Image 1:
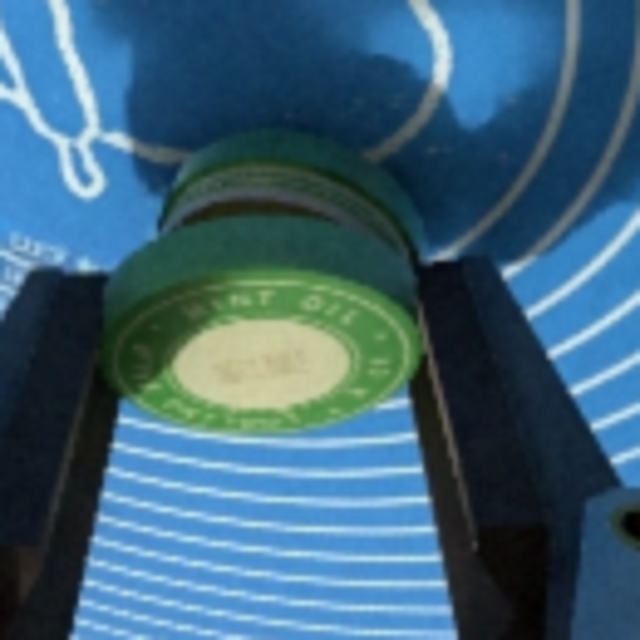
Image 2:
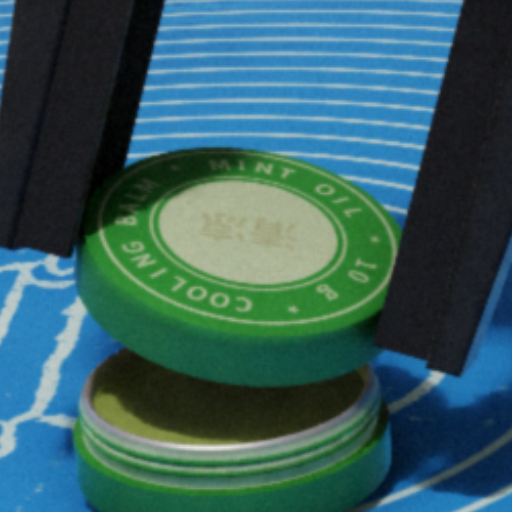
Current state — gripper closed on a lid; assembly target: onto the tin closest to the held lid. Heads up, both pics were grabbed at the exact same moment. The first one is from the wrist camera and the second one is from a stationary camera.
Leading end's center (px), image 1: (262, 309)
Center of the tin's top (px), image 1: (278, 289)
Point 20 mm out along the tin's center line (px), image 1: (246, 397)
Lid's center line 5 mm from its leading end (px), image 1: (262, 340)
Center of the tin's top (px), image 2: (228, 380)
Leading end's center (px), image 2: (240, 284)
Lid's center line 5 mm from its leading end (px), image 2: (244, 255)
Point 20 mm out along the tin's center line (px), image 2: (218, 247)
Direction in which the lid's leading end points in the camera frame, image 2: [-0.15, 0.78, 0.60]
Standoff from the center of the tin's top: 11.0 mm
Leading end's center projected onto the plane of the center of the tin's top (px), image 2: (245, 355)
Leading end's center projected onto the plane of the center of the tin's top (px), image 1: (279, 253)
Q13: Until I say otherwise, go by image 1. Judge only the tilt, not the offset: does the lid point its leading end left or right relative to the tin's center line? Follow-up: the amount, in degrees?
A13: 15° left
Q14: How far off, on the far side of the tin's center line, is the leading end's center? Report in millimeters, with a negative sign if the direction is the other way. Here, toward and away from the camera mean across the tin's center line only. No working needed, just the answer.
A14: -8.1
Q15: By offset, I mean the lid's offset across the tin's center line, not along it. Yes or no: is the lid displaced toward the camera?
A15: Yes
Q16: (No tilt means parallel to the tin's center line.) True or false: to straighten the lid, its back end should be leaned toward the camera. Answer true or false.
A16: true
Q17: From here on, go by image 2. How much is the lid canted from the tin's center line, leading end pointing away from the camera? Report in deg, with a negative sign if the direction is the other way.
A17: +13
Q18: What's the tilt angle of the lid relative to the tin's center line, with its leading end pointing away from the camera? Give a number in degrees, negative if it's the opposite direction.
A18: +13
